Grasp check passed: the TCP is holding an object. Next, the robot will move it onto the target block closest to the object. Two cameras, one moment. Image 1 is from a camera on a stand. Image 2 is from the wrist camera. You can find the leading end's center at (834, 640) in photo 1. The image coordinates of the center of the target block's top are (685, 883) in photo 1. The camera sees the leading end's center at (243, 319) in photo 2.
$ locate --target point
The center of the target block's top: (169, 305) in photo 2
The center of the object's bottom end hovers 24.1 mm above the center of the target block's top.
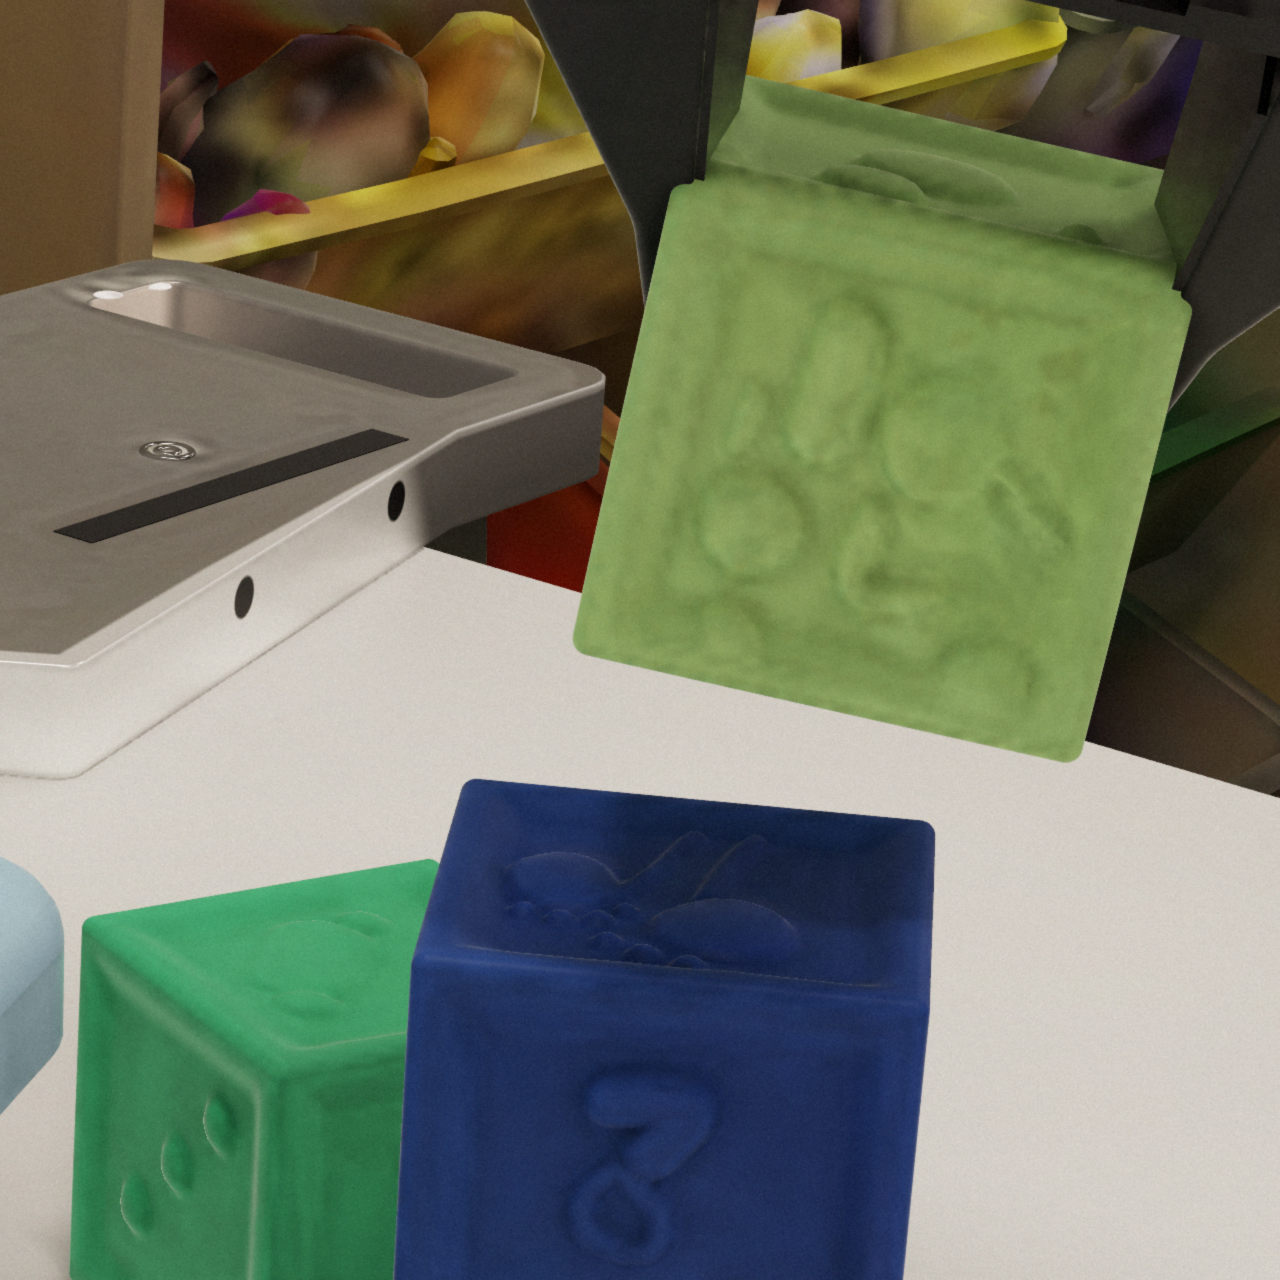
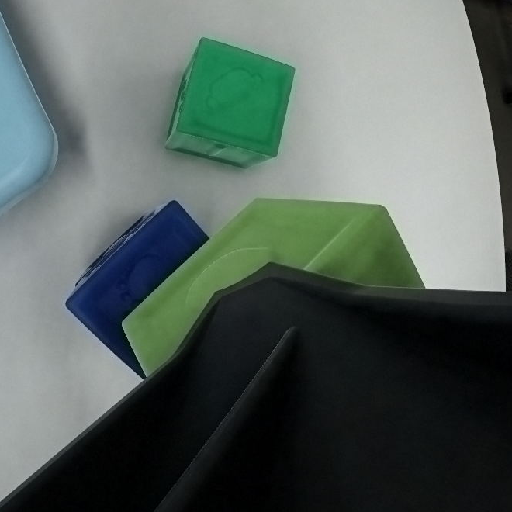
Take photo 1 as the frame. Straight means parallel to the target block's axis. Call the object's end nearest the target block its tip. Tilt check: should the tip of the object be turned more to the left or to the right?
right
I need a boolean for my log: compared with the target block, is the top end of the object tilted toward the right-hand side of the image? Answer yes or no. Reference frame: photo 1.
yes
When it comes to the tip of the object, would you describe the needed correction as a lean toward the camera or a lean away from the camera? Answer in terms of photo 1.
Away
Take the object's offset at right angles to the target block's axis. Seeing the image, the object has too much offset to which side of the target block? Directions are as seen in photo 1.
The right
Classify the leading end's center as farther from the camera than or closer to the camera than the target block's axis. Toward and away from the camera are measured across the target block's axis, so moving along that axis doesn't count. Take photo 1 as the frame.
farther
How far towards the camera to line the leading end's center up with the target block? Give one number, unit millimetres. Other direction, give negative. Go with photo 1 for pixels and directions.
14.1
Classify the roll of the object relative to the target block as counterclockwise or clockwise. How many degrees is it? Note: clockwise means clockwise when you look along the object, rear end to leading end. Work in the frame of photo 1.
1° clockwise
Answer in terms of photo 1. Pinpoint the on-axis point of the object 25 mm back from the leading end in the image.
(886, 421)
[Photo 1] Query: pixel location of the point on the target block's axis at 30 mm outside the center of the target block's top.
(706, 619)
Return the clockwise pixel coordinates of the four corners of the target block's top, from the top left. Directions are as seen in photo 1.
(461, 773), (935, 816), (932, 1004), (410, 956)
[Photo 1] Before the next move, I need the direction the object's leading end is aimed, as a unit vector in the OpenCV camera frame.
[-0.21, 0.93, 0.29]
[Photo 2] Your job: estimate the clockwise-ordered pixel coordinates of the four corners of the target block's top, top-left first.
(62, 305), (175, 196), (269, 304), (169, 404)
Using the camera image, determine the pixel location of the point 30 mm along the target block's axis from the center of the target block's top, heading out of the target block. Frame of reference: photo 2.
(183, 326)
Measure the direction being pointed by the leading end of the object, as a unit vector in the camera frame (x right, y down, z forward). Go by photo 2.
[-0.48, -0.18, 0.86]
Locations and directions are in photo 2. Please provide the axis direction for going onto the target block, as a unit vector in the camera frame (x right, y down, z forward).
[-0.37, -0.11, 0.92]
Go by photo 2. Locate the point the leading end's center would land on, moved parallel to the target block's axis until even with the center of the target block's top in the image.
(223, 304)
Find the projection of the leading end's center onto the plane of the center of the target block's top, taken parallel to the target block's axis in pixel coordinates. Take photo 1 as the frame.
(815, 846)
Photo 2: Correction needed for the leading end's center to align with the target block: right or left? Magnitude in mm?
19.7 mm left
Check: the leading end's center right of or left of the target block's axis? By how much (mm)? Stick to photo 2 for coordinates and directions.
19.7 mm right
